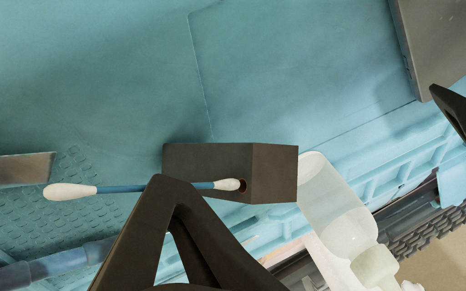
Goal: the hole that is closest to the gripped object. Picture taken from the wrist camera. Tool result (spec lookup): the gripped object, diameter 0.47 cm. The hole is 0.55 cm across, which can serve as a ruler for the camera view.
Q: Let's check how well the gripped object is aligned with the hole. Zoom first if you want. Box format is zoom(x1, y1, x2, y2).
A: zoom(160, 140, 260, 240)
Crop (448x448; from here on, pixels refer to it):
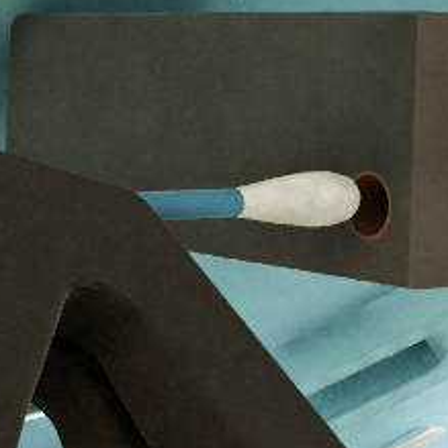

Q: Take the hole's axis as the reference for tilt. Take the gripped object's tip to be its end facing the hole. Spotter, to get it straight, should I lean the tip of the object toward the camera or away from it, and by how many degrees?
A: Toward the camera, 7°

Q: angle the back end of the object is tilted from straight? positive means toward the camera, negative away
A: +7°

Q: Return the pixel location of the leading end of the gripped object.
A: [353, 197]

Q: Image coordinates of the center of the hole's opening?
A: [367, 205]

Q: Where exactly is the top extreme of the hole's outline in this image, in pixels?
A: [367, 174]

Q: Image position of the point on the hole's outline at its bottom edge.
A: [368, 236]

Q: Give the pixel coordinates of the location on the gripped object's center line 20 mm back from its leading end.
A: [185, 204]

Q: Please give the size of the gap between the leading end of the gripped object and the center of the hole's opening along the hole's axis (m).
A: 0.002 m

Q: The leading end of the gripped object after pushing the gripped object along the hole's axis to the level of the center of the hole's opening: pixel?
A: [368, 197]

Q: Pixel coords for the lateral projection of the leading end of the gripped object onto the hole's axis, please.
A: [353, 205]
